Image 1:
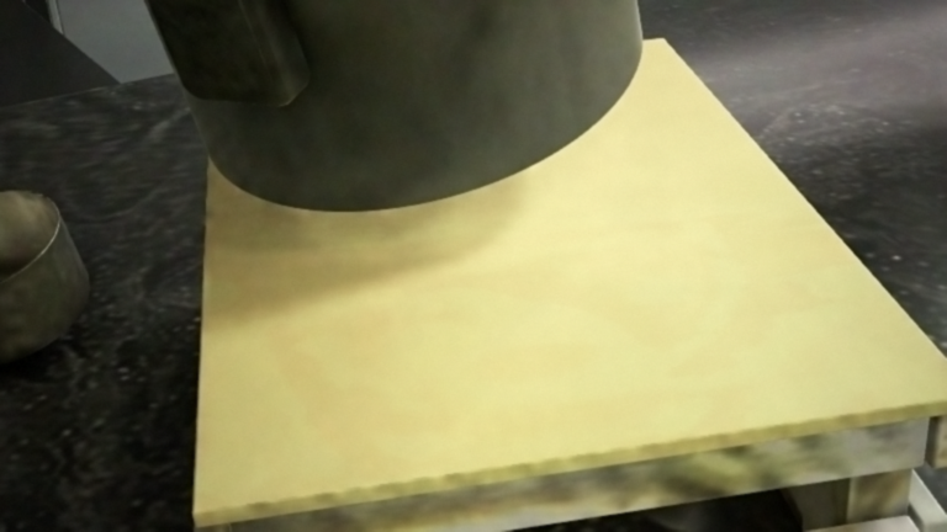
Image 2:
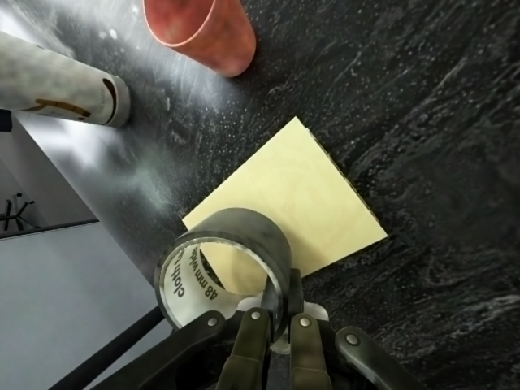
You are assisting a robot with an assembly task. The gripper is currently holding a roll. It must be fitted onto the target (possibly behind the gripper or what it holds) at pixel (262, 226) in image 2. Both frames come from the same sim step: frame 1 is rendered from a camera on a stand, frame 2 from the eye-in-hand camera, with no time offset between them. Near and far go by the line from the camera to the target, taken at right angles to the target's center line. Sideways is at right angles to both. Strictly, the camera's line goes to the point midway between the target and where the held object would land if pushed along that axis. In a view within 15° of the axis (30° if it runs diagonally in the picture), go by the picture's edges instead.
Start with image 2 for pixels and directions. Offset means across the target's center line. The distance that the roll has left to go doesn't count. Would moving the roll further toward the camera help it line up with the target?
Yes

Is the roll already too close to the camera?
No

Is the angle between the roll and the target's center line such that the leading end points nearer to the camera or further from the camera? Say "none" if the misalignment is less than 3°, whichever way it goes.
Further

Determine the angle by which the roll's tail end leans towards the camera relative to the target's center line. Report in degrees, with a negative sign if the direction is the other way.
7

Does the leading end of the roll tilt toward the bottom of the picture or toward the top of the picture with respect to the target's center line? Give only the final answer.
Up

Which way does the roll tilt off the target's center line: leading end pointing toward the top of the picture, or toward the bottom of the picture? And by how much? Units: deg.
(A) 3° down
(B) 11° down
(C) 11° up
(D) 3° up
C

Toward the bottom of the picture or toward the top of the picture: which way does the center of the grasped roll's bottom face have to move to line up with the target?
Up

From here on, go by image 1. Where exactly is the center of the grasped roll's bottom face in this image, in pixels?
x=420, y=74

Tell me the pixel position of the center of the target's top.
x=498, y=202

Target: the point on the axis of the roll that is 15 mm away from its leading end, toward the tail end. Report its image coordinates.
x=401, y=7

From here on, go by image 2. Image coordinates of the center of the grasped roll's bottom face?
x=240, y=257

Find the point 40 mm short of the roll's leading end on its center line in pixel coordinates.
x=223, y=288

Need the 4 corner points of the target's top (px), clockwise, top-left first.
x=180, y=220, x=295, y=115, x=389, y=236, x=237, y=309

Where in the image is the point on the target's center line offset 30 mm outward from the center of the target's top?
x=247, y=238

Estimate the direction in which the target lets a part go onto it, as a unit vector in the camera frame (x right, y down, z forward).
[0.38, -0.14, 0.91]

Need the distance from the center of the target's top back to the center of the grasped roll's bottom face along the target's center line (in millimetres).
17.5 mm

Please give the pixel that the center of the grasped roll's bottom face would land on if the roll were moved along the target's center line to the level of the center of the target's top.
x=248, y=248

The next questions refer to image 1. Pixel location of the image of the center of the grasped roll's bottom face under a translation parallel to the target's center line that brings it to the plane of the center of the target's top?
x=427, y=155

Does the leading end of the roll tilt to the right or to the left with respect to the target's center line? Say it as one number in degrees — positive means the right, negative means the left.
9

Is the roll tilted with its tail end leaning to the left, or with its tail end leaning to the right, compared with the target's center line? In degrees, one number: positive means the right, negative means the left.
-9
